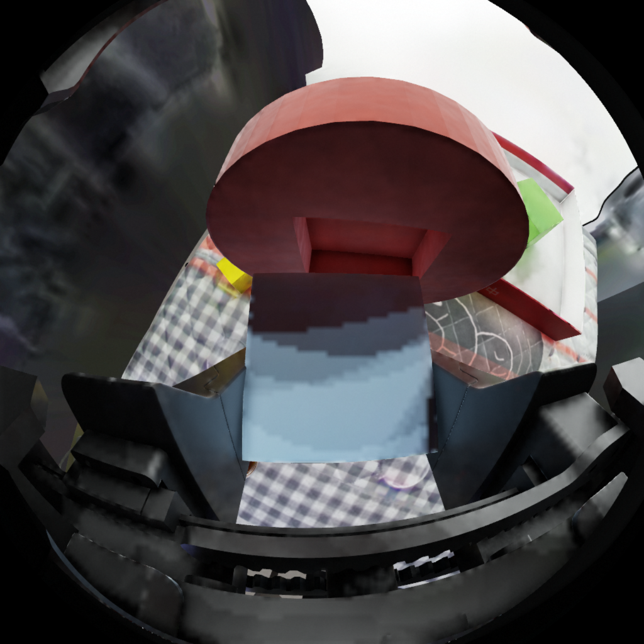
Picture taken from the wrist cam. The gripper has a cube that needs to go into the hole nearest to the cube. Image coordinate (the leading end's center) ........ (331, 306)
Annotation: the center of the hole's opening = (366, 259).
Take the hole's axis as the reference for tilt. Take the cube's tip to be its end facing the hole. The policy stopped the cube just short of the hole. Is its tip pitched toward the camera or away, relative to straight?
Its tip is pitched away from the camera.
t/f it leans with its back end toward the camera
true
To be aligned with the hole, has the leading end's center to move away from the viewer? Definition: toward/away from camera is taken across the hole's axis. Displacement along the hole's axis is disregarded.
no
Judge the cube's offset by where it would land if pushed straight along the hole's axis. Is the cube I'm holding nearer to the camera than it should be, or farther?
It's farther than it should be.
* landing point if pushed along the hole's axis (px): (336, 261)
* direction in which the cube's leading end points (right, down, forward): [-0.01, -0.94, 0.34]
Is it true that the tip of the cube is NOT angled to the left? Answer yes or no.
no
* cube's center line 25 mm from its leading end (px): (333, 363)
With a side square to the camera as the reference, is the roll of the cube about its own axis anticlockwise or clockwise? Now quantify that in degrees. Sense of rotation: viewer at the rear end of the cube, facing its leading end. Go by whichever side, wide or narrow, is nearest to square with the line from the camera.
clockwise, 5 degrees
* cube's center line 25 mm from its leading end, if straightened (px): (326, 363)
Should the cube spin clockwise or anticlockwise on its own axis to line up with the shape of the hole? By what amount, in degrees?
anticlockwise, 5 degrees
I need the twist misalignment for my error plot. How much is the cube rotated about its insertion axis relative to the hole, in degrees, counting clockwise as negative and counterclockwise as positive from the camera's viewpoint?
-5°
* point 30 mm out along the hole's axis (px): (362, 324)
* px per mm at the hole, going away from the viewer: 1.0
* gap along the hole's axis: 22.4 mm
